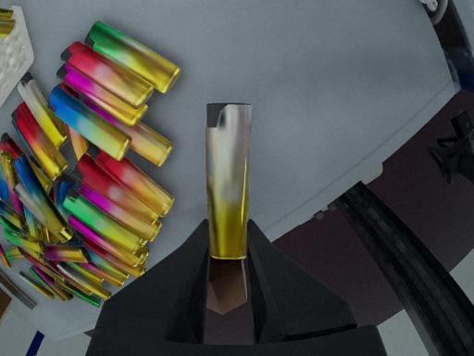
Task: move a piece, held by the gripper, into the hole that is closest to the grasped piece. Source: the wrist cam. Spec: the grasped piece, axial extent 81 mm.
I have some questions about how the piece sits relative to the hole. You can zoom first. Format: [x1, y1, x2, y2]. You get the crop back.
[150, 120, 350, 320]
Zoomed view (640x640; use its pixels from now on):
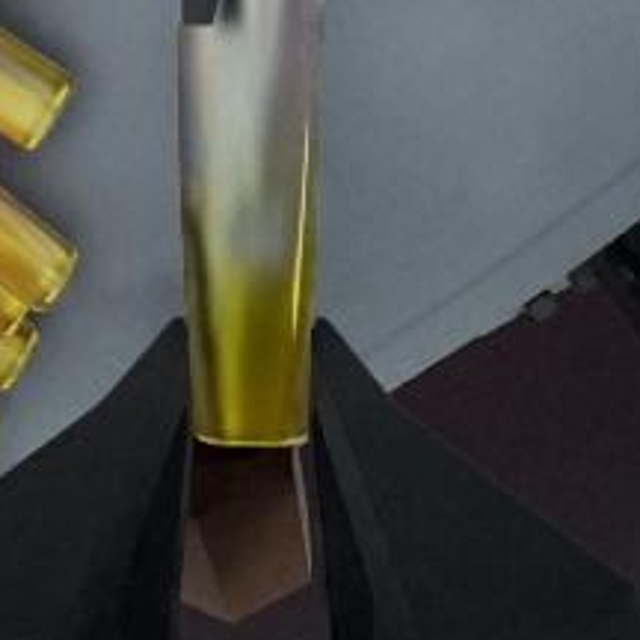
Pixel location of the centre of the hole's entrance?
[203, 440]
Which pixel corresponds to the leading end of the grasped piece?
[251, 432]
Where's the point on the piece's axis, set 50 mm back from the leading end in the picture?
[249, 158]
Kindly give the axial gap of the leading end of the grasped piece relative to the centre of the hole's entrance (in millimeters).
3.9 mm
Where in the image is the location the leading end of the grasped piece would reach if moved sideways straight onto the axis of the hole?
[199, 425]
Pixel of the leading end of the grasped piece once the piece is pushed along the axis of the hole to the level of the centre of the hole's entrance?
[254, 447]
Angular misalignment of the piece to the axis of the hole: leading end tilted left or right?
Left
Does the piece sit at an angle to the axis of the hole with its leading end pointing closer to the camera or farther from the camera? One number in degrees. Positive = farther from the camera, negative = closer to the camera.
-6
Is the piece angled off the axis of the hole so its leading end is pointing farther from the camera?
No
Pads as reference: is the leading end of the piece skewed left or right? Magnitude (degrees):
0 degrees
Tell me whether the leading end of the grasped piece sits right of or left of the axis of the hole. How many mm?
Right, 8.7 mm
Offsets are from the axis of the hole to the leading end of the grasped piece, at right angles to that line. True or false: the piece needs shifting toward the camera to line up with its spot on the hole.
False
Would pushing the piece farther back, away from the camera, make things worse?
No
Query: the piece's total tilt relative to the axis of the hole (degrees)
10 degrees
